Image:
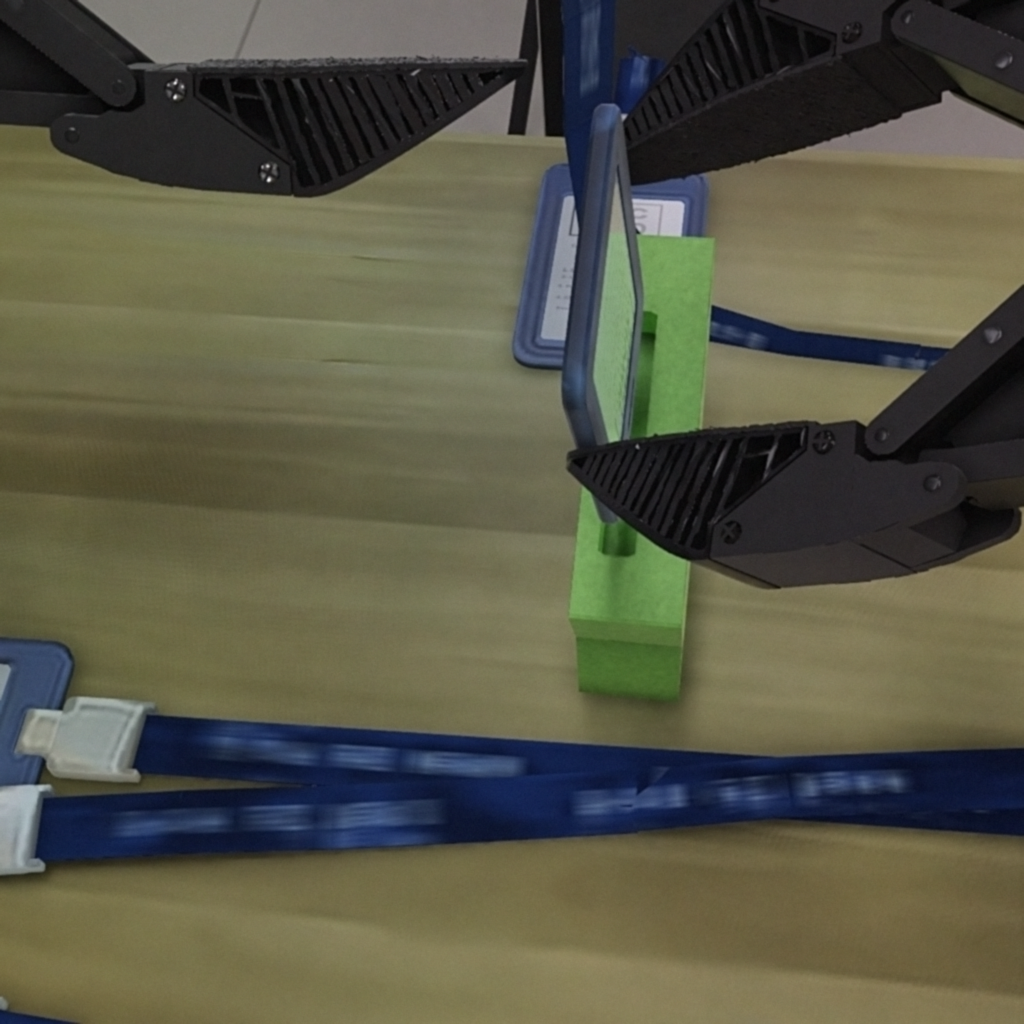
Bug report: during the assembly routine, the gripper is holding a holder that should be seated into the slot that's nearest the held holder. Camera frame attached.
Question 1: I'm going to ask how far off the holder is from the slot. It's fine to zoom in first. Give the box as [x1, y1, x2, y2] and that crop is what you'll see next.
[430, 230, 890, 690]
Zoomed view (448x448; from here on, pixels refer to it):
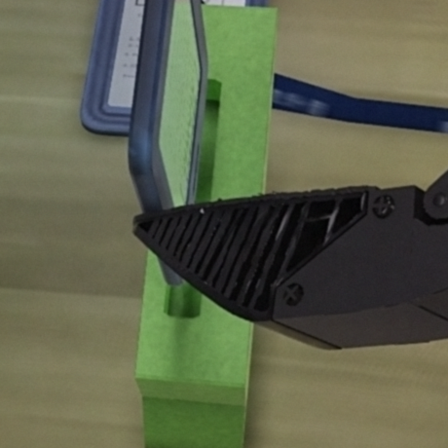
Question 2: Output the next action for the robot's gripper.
It's lined up and straight, so guide it straight in.
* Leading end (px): (188, 176)
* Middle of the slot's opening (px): (193, 195)
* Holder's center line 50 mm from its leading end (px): (175, 113)
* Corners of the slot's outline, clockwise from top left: (187, 77), (222, 79), (199, 318), (163, 315)
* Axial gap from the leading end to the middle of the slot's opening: 16.5 mm
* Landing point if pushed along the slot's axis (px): (190, 194)
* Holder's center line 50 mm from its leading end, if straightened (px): (181, 113)
